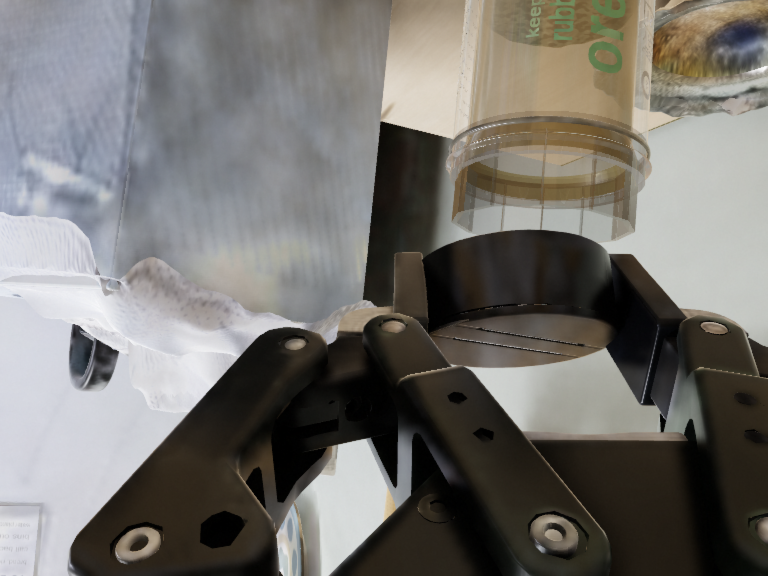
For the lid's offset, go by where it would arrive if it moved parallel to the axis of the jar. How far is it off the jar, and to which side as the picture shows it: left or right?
6.8 mm to the left
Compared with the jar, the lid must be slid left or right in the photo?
Right
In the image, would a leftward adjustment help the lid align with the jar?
No
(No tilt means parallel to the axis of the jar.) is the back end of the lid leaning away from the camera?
no
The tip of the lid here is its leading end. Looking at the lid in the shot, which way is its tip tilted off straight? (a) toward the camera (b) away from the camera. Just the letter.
b
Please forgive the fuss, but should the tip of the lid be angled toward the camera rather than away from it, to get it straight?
Yes
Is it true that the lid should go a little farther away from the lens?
No
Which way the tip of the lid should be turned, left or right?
It should be turned to the right.
